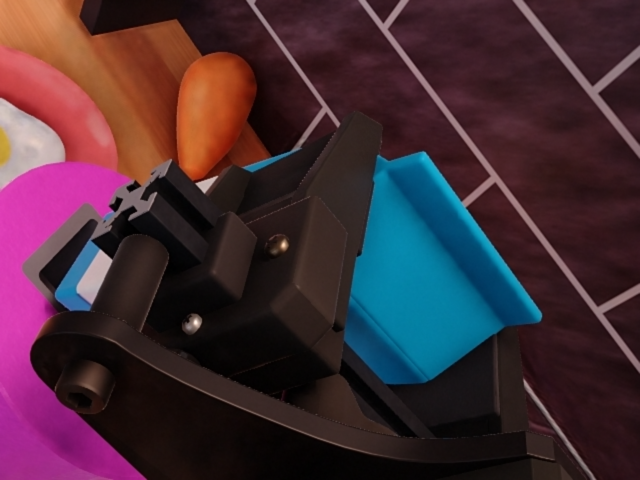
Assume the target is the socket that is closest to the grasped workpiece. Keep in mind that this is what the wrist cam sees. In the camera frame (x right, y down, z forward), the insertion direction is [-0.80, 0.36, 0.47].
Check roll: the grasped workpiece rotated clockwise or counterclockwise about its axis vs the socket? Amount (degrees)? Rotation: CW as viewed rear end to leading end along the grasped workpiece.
Counterclockwise, 13°
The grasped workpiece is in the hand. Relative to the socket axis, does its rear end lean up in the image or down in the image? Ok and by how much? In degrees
Down, 9°
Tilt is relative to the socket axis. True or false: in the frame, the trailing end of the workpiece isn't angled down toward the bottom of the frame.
False
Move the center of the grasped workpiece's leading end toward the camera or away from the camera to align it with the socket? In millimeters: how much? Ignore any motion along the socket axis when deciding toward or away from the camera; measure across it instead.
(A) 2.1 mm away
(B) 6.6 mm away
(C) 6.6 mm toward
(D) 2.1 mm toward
A
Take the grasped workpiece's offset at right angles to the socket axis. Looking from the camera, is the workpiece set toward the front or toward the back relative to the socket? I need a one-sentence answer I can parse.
It is set toward the front.
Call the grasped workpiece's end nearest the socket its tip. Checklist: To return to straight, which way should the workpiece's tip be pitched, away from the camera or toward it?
The tip should be pitched 12° toward the camera.
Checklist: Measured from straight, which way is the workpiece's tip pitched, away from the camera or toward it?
The tip is pitched 12° away from the camera.
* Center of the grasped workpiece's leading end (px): (144, 308)
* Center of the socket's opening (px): (124, 311)
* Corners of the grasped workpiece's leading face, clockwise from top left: (105, 211), (222, 317), (182, 401), (49, 296)
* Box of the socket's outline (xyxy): [35, 216, 197, 410]
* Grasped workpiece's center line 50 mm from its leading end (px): (294, 280)
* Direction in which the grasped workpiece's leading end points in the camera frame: [-0.76, 0.17, 0.63]
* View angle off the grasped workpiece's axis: 37°
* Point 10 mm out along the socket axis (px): (151, 298)
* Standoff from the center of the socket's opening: 8.5 mm
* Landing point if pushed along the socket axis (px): (121, 319)
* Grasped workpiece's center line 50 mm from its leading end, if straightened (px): (306, 233)
